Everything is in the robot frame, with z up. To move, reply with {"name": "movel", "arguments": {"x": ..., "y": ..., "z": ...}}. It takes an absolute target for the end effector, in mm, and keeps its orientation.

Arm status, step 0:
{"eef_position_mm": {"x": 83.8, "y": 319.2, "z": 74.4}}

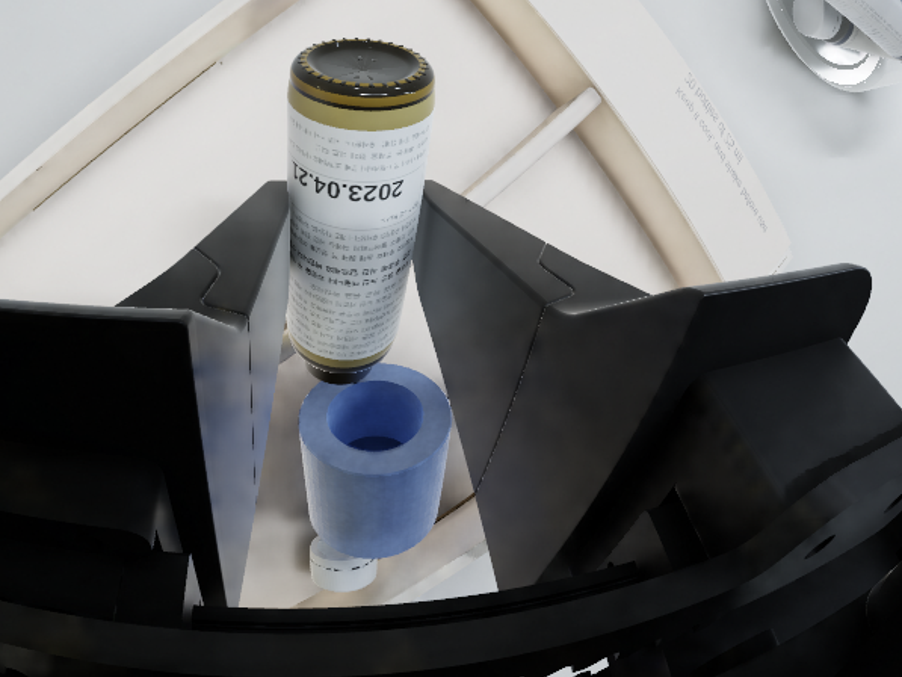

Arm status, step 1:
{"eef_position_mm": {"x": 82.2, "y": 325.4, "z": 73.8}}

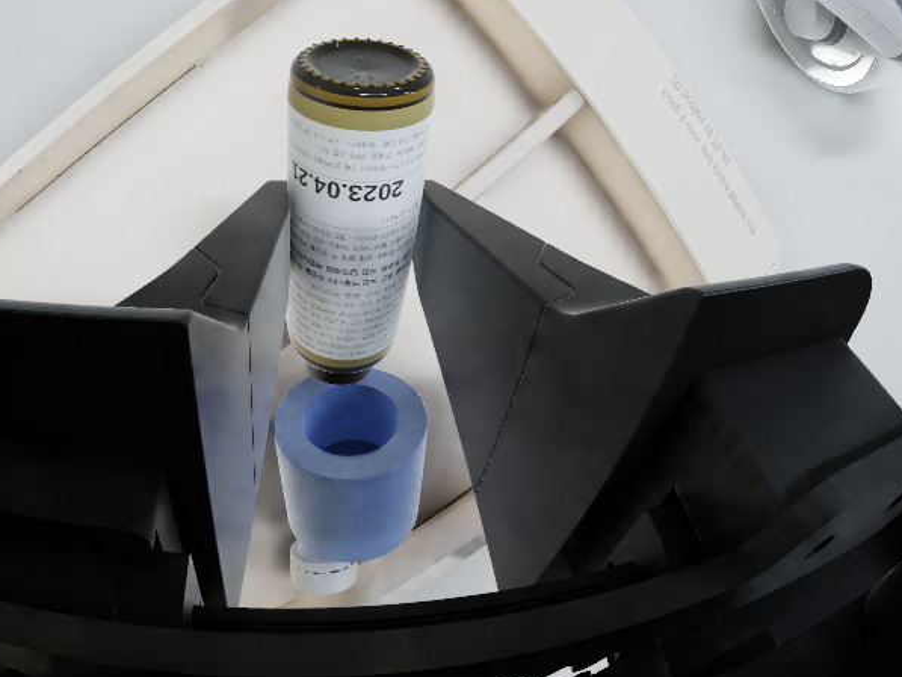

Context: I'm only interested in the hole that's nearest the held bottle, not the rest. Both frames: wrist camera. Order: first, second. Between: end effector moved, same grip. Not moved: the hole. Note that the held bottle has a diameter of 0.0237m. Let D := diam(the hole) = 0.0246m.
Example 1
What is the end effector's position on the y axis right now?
325.4 mm
